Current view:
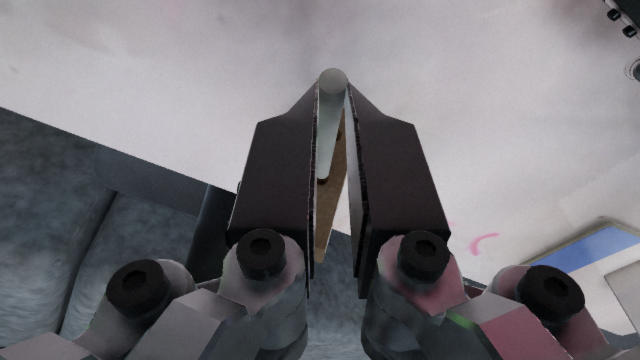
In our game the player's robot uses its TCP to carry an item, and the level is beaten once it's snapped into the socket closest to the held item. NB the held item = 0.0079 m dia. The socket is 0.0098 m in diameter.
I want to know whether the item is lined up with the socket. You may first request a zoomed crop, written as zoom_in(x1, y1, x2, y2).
zoom_in(290, 100, 390, 200)
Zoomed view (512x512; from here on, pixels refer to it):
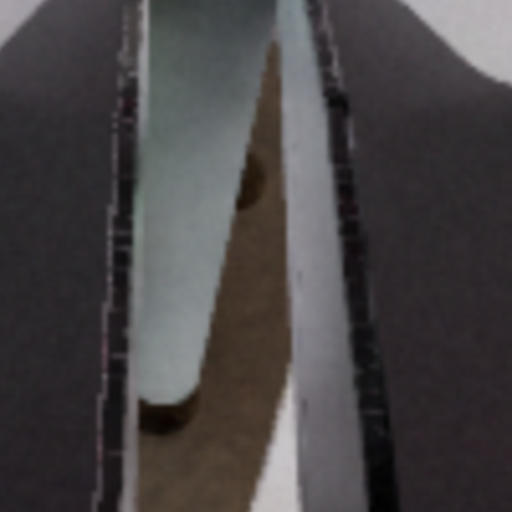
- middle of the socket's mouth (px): (158, 396)
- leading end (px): (163, 371)
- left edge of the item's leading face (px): (127, 368)
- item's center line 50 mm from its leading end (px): (180, 229)
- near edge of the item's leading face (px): (160, 406)
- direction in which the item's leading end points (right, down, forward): [-0.02, 0.21, 0.98]
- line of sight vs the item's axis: 14°
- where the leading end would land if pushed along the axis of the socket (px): (160, 398)
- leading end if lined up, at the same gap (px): (160, 370)

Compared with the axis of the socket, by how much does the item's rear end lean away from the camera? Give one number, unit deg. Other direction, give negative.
-15

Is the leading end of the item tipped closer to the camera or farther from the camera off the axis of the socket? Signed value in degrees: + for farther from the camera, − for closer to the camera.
15
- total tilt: 15°
